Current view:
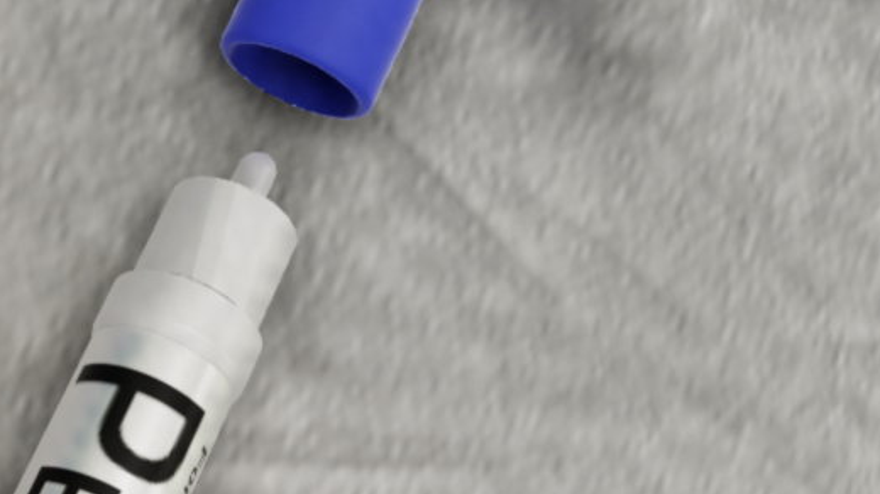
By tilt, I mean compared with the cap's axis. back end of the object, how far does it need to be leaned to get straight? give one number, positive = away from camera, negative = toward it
+15°
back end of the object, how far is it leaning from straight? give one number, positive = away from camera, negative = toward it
-15°
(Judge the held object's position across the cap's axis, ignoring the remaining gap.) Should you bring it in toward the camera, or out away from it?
Out away from it
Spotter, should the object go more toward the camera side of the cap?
No
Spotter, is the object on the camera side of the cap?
Yes
